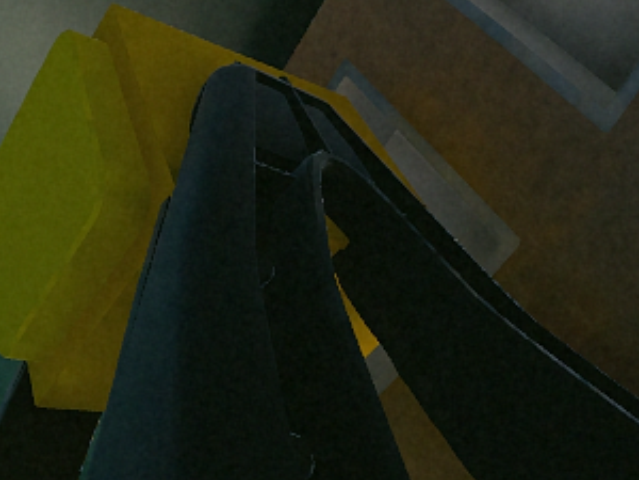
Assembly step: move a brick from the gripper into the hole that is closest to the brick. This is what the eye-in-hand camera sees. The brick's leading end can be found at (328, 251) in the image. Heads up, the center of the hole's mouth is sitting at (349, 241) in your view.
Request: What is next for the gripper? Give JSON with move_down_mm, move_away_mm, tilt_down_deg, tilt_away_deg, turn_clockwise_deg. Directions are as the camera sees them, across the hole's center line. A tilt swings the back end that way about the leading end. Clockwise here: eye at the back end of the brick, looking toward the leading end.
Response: {"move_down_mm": -1.2, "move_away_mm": 5.0, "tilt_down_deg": 10, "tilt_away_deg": -1, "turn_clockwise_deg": -1}
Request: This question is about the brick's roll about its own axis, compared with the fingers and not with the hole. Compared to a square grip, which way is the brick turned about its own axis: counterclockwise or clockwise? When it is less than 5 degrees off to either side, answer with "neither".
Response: counterclockwise
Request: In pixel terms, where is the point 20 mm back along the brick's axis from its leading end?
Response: (210, 231)
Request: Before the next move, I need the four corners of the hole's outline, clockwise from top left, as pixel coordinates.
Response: (345, 74), (502, 241), (351, 404), (240, 237)
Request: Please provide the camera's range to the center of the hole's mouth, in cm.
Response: 10.3 cm
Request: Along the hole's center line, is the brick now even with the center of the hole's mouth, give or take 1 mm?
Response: no
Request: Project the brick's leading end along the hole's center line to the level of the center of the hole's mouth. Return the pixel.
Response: (376, 246)
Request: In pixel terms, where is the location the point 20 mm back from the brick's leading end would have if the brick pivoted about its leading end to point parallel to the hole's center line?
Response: (211, 261)
